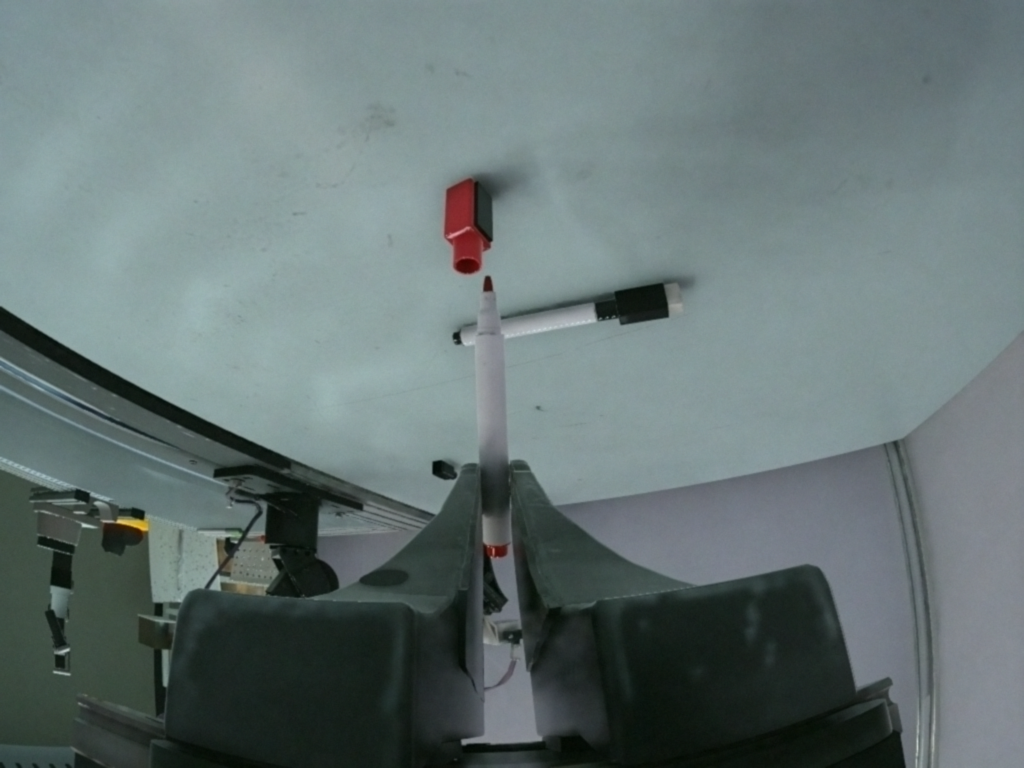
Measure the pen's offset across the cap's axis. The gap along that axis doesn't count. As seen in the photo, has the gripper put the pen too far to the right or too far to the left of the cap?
It has put it too far to the right.
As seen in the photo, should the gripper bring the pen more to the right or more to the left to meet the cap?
It should bring it more to the left.
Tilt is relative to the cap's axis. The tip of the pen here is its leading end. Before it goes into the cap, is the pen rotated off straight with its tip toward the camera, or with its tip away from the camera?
It's rotated with its tip toward the camera.
